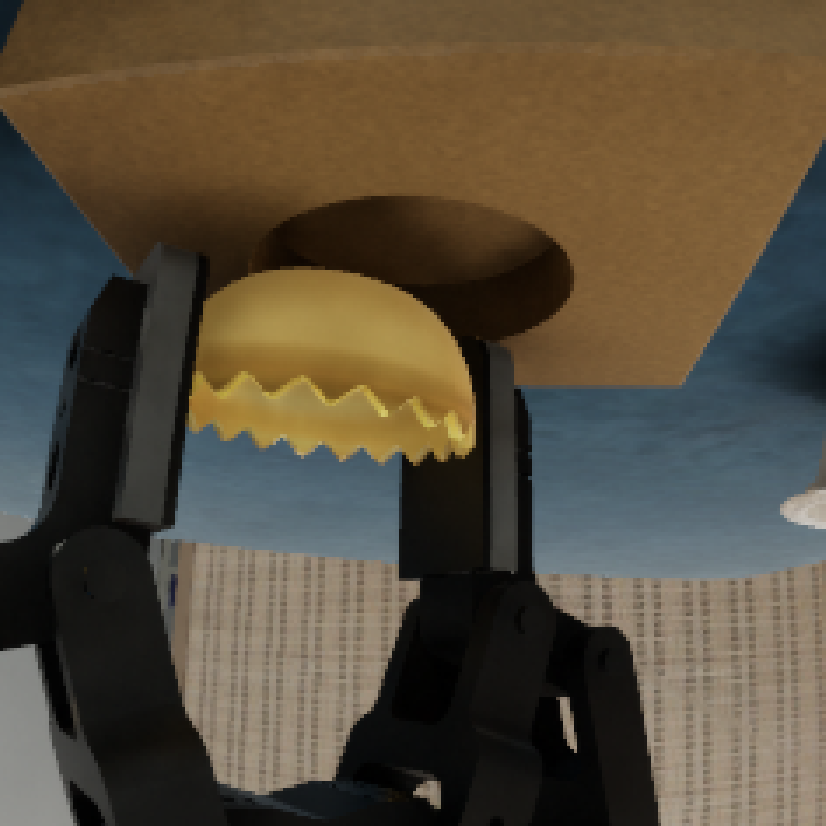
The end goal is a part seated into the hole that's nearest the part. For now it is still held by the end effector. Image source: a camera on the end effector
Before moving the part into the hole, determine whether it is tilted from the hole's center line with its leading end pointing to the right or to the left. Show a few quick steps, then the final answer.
Leading end at (331, 296)
20 mm back along its center line: (314, 425)
If it were straight, that would be at (321, 422)
The difference has a component of 8.1 px to the left
At about 6.91 px/mm, that's 8.1 / 6.91 = 1.2 mm
Its back end leans asin(1.2 / 20) = 3° that way, so its leading end points to the right
Answer: Right
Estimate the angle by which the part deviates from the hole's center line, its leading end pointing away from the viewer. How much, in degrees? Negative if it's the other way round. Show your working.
Leading end at (331, 296)
20 mm back along its center line: (314, 425)
If it were straight, that would be at (321, 422)
The difference has a component of 4.6 px away from the viewer
At about 2.08 px/mm, that's 4.6 / 2.08 = 2.2 mm
Its back end leans asin(2.2 / 20) = 6° that way, so its leading end points toward the viewer
Answer: -6
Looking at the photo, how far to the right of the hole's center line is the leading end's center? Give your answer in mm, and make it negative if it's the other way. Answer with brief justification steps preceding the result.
Leading end at (331, 296), hole at (411, 285)
Gap along the axis ≈ 2.1 mm
Pushed straight in, it lands at (332, 284)
Its miss has a component of 78.5 px to the left
Scale that way ≈ 6.56 px/mm
Offset = 78.5 / 6.56 = 12.0 mm
Answer: -12.0
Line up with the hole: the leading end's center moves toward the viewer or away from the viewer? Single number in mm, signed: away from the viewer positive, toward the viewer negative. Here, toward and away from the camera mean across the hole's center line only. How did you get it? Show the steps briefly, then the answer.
Leading end at (331, 296), hole at (411, 285)
Gap along the axis ≈ 2.1 mm
Pushed straight in, it lands at (332, 284)
Its miss has a component of 4.1 px away from the viewer
Scale that way ≈ 3.0 px/mm
Offset = 4.1 / 3.0 = 1.4 mm
Answer: -1.4
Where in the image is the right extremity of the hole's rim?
(569, 296)
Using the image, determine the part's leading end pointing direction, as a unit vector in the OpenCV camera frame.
[0.11, -0.96, 0.26]
